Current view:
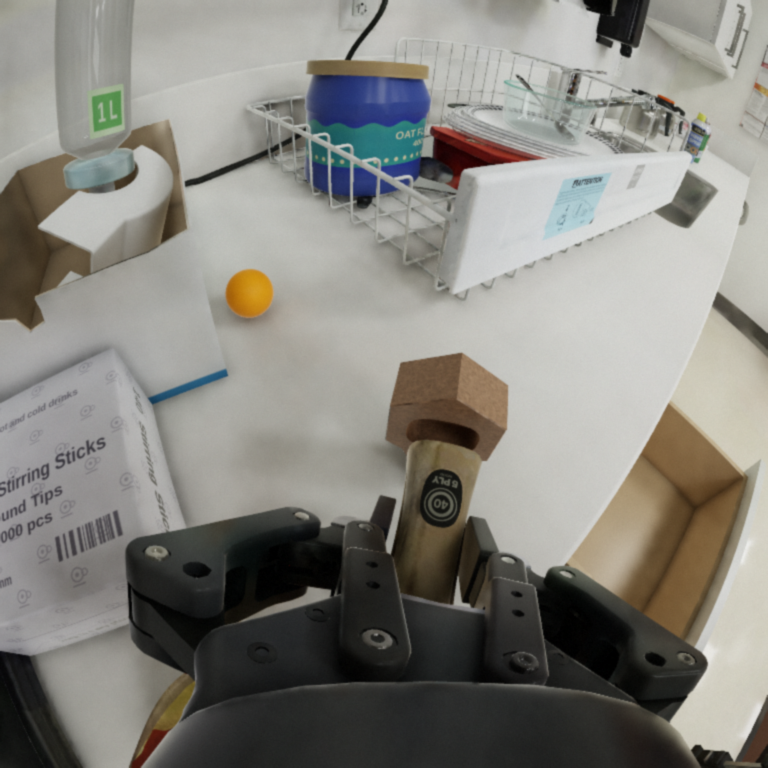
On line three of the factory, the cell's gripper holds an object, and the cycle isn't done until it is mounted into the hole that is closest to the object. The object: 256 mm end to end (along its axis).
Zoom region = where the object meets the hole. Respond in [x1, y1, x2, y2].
[320, 380, 640, 700]
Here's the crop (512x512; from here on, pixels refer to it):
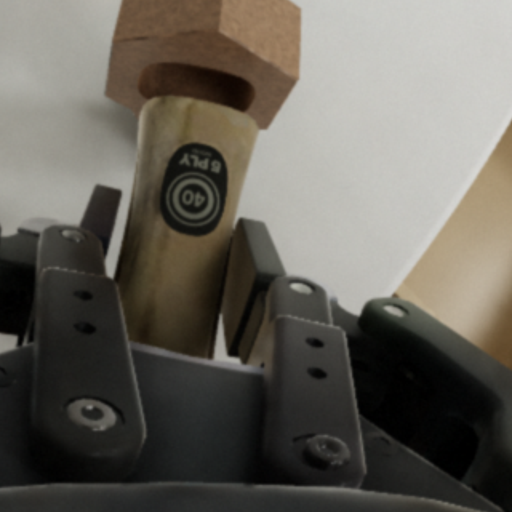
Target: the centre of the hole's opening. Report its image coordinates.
(196, 89)
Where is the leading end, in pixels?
(199, 122)
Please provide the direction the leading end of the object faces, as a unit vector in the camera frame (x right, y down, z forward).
[0.25, -0.67, 0.69]
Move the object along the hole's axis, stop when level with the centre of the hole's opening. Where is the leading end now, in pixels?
(205, 82)
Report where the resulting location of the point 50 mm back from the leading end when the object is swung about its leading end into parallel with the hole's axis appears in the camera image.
(171, 293)
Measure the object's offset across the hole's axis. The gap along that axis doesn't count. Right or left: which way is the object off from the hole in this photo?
It's off to the right.
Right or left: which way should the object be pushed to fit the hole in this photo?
It should be pushed to the left.
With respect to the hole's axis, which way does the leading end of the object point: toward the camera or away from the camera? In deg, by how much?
away, 7.8°
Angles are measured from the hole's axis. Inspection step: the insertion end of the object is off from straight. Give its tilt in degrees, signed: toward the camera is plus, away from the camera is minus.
-7.8°
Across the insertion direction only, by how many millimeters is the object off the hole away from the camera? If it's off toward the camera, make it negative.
-4.7 mm
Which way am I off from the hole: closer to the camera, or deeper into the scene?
Closer to the camera.
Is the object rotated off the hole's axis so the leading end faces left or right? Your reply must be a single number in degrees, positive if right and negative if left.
2.4
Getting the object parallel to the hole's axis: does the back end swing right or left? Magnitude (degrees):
right, 2.4°
